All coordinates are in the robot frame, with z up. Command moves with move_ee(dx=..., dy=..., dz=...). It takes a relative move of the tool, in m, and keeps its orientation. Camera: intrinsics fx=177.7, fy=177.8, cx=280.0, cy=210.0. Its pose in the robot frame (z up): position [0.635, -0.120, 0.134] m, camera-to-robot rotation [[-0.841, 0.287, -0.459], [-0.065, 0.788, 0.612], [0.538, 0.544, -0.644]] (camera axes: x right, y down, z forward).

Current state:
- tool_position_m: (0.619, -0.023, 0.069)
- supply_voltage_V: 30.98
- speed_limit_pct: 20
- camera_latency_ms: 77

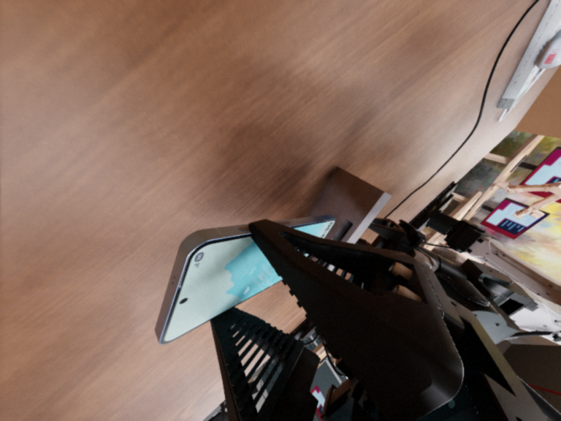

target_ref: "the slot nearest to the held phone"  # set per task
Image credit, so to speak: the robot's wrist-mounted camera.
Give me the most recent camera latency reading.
77 ms
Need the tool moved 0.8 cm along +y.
move_ee(dx=0.000, dy=0.008, dz=0.000)
